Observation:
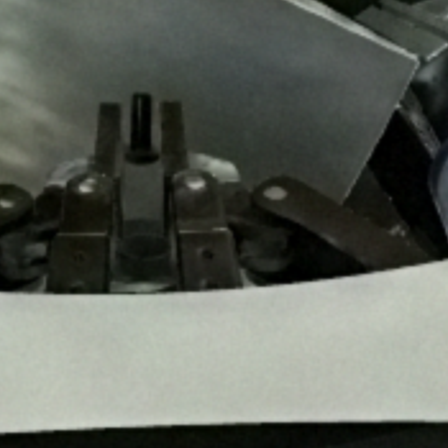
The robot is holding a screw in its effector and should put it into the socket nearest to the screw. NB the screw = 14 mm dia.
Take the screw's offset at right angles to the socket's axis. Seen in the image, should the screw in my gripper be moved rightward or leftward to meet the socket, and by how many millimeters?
Rightward, 2.2 mm
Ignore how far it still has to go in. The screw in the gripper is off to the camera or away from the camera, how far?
To the camera, 9.5 mm.
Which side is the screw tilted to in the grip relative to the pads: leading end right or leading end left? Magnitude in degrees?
3° left
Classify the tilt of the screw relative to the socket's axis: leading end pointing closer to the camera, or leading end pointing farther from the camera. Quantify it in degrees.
6° closer
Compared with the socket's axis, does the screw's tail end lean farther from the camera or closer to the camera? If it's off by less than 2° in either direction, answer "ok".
farther
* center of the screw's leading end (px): (140, 163)
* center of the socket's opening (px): (145, 246)
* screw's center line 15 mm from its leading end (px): (141, 115)
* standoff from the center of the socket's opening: 34.4 mm
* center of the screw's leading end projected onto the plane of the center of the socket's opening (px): (138, 260)
